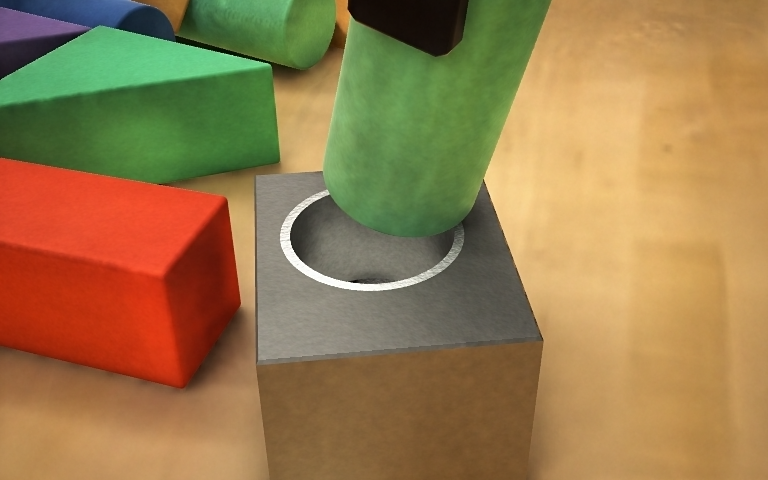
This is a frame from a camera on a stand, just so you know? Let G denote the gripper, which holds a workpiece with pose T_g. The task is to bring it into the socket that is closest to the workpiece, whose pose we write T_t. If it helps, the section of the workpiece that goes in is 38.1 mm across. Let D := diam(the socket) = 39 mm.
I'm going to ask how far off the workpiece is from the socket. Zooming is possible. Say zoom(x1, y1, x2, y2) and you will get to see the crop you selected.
zoom(140, 0, 510, 370)
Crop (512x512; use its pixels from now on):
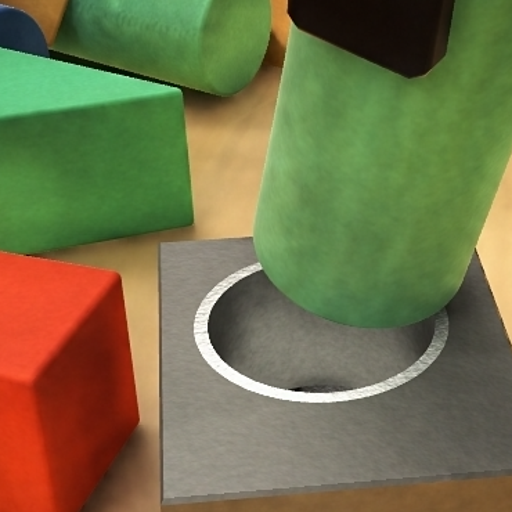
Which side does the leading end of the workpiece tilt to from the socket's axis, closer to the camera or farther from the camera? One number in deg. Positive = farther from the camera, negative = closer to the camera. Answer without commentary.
14
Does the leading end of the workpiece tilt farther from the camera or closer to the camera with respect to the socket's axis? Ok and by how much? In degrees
14 degrees farther
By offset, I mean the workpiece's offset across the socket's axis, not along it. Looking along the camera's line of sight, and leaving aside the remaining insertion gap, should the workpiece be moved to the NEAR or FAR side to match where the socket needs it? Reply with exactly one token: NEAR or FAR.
NEAR
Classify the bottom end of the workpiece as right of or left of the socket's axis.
right
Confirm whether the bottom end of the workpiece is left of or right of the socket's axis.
right
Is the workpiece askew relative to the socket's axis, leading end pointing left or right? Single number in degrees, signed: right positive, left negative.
-11
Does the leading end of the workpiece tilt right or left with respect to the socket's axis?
left
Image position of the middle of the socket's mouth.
[321, 321]
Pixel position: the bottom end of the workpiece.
[359, 247]
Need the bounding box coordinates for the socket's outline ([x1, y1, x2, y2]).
[207, 258, 434, 392]
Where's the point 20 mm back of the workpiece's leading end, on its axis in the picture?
[382, 165]
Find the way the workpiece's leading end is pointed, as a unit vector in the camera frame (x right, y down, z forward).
[-0.18, 0.62, 0.76]
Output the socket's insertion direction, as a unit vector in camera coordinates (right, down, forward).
[0.01, 0.80, 0.60]
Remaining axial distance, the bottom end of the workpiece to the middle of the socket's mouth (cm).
0.7 cm
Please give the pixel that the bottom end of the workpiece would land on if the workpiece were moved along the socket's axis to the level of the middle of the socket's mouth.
[359, 280]
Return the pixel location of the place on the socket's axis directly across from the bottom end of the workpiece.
[320, 287]
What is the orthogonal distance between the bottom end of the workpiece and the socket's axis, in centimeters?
1.4
